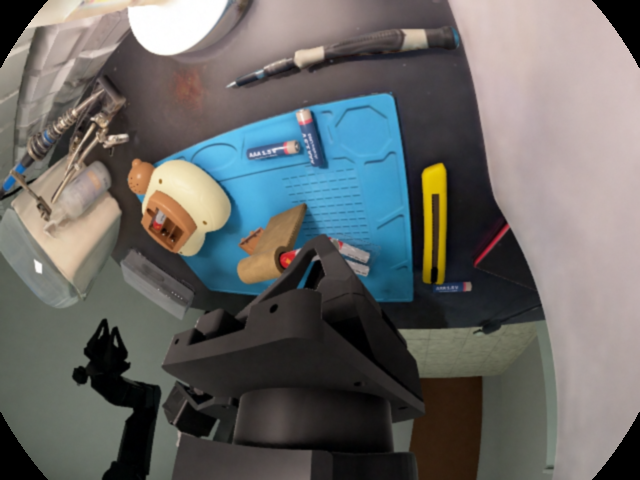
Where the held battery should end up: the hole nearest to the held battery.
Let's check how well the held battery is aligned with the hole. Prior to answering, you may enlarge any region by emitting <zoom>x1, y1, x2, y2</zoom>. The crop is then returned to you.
<zoom>220, 210, 320, 310</zoom>
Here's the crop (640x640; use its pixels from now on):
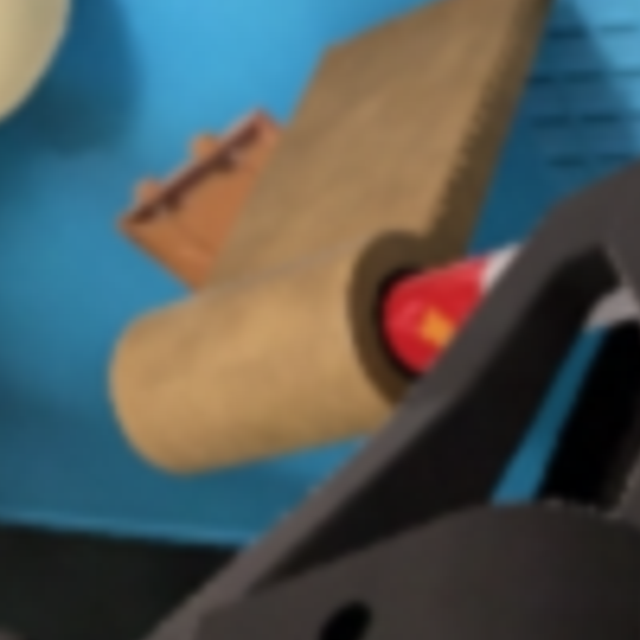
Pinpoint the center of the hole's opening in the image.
[415, 324]
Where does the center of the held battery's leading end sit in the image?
[408, 328]
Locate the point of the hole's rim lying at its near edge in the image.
[377, 335]
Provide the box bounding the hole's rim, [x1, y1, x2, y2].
[374, 267, 455, 383]
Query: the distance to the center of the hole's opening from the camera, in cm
17.9 cm
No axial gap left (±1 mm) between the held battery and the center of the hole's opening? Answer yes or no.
Yes
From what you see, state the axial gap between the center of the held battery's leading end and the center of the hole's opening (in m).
0.0002 m
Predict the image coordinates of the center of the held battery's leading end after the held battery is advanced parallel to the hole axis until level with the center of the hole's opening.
[406, 329]
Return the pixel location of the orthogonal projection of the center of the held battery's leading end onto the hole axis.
[417, 324]
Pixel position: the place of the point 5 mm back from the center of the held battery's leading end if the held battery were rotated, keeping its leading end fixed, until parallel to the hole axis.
[441, 319]
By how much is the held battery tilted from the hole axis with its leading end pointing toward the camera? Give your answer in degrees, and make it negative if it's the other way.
0
